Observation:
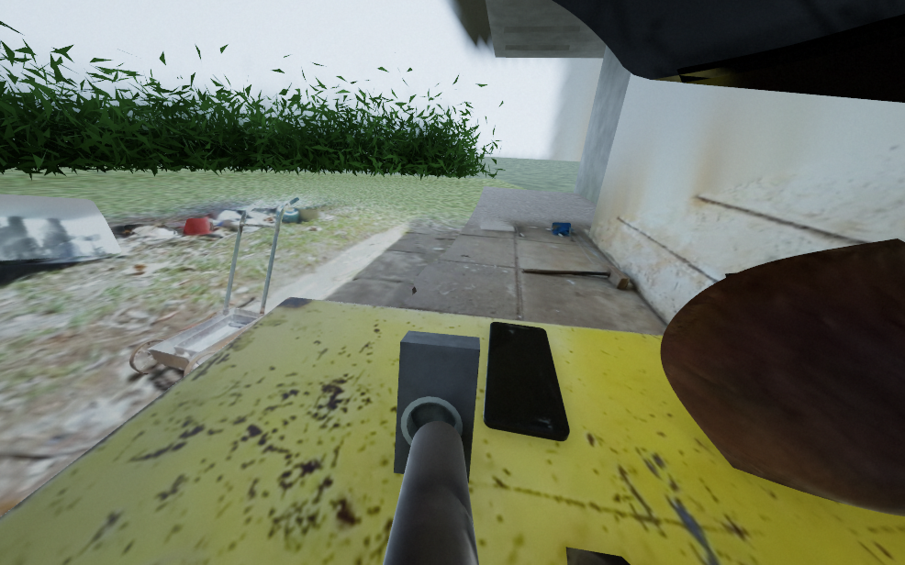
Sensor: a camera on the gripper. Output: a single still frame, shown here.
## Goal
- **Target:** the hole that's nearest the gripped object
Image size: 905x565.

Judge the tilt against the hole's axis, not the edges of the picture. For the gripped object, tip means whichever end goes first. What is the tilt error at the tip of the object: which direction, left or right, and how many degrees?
Left, 3.4°

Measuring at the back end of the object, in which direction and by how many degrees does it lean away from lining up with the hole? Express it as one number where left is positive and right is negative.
-3.4°

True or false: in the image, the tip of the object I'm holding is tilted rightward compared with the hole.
False

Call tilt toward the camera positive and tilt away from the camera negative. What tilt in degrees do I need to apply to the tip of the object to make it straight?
+14.4°

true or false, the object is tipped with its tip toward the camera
false

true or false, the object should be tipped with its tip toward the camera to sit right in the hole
true

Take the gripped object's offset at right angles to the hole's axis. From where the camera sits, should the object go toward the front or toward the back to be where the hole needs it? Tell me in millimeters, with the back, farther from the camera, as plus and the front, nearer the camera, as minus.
-7 mm

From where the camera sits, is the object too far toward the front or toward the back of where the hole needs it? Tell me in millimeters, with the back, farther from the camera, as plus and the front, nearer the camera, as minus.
+7 mm

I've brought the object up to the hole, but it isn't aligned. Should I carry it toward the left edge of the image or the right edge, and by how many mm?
The left edge, 6 mm

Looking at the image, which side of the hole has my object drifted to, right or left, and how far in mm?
Right, 6 mm
